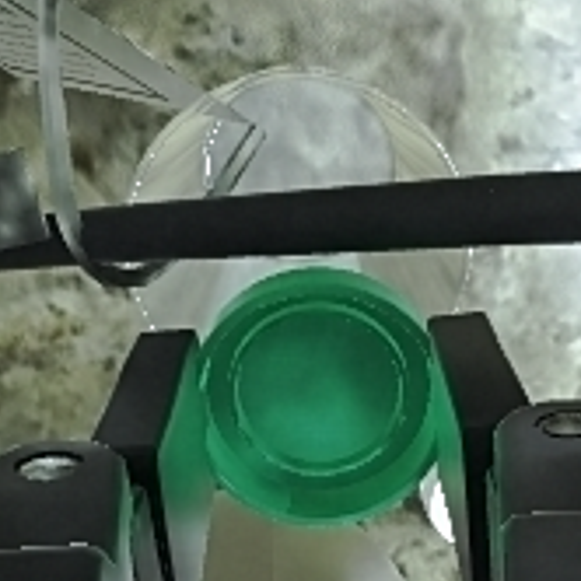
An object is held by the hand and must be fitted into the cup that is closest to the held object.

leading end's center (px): (318, 384)
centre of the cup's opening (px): (297, 248)
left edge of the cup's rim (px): (129, 249)
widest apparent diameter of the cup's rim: 335 px
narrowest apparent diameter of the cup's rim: 323 px
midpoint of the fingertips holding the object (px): (319, 401)
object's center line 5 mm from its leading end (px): (318, 397)
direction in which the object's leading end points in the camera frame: [-0.03, -0.02, 1.00]
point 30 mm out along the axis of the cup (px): (297, 305)
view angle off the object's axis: 19°
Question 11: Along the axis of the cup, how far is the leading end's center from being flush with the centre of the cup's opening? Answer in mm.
Unclear when looking along the axis: probably 20 to 37 mm. A look from the side would help.
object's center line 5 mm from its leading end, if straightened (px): (319, 399)
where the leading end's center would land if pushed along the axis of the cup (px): (314, 308)
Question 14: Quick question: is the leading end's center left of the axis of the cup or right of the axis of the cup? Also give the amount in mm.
right, 2.4 mm
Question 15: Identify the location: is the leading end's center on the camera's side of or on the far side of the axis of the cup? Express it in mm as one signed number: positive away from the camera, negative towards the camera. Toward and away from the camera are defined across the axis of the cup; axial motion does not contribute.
9.5
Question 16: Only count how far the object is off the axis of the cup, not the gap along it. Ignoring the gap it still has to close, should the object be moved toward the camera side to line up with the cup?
Yes
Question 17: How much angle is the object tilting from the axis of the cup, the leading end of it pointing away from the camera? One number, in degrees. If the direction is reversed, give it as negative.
2
